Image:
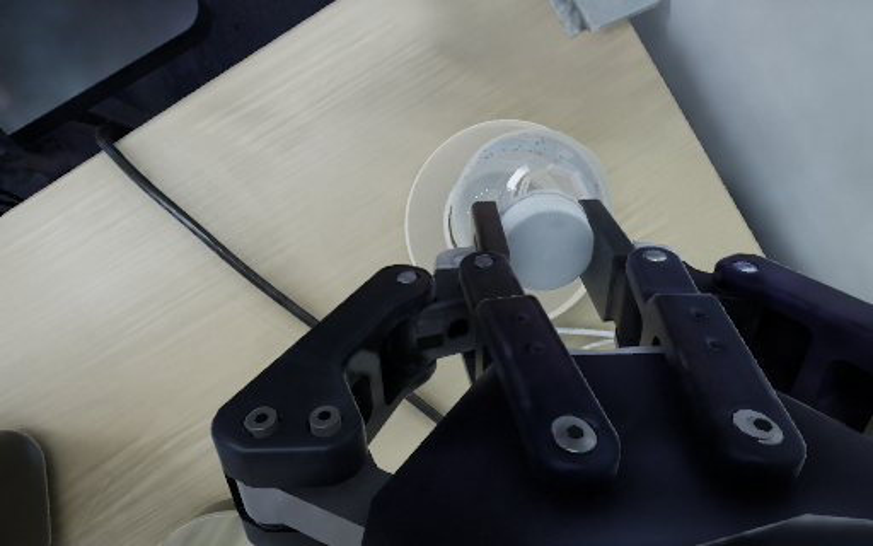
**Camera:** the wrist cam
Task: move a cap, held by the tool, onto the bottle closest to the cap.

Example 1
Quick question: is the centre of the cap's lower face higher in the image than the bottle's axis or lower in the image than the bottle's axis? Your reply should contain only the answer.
lower

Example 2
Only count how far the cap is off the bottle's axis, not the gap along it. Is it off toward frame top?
No

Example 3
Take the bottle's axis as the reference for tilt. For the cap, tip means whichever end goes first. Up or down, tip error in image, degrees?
Up 28°

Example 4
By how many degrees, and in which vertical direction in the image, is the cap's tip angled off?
28° up

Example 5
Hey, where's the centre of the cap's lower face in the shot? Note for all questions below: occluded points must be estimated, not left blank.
(539, 232)

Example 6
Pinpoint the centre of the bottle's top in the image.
(554, 199)

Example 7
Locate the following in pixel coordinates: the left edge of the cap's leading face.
(491, 233)

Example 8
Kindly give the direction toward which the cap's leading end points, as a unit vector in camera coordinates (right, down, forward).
[-0.02, -0.53, 0.85]

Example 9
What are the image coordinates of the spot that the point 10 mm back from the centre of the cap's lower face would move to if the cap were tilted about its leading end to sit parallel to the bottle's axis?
(545, 232)

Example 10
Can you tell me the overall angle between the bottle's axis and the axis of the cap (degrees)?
28
